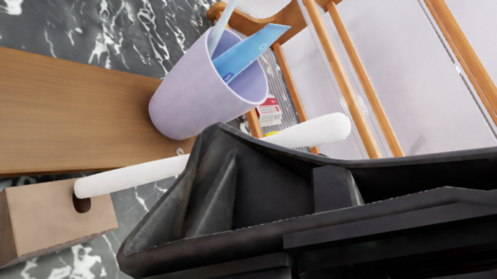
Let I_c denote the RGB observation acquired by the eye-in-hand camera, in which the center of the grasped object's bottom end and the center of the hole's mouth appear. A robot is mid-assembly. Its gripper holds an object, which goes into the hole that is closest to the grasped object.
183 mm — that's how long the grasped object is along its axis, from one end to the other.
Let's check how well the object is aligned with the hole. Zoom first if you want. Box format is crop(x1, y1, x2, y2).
crop(60, 140, 160, 240)
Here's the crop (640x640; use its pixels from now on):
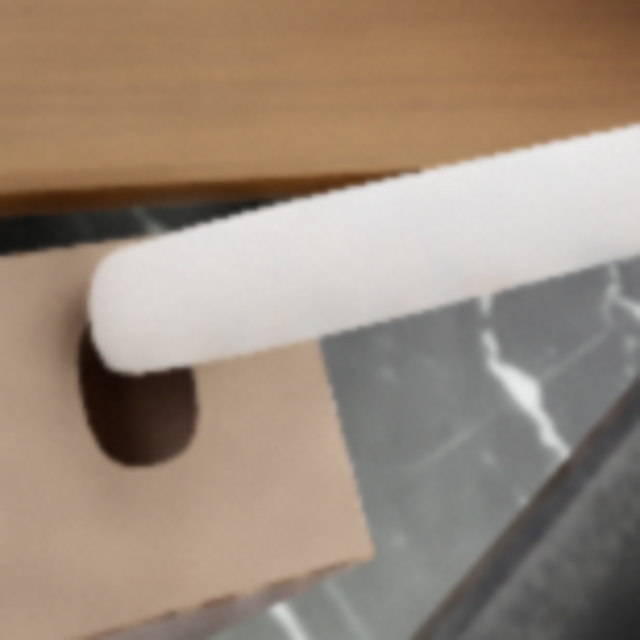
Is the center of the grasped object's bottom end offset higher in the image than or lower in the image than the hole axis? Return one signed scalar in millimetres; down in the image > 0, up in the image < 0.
-5.1
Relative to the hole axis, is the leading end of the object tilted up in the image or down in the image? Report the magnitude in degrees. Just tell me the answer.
4° up
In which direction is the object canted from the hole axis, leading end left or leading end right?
left
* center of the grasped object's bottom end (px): [101, 318]
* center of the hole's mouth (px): [138, 384]
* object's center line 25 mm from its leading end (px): [254, 281]
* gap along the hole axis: 1.6 mm
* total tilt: 14°
